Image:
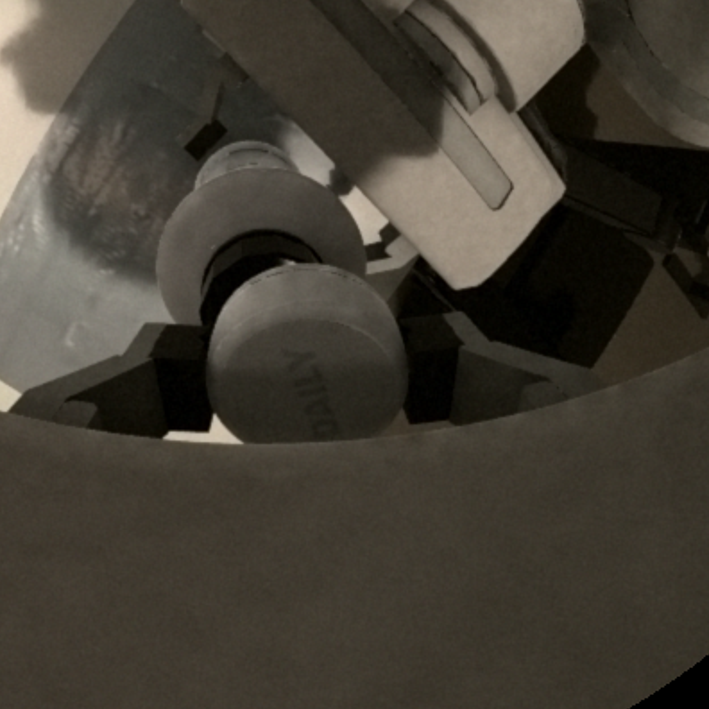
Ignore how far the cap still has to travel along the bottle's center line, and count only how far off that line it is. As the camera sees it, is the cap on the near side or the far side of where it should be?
the far side
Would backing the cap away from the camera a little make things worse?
Yes
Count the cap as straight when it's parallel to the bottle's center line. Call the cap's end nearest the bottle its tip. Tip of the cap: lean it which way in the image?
Left
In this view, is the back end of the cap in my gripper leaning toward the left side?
Yes
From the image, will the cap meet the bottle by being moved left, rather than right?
Yes
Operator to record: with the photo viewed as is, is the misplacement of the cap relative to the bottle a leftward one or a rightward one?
Rightward
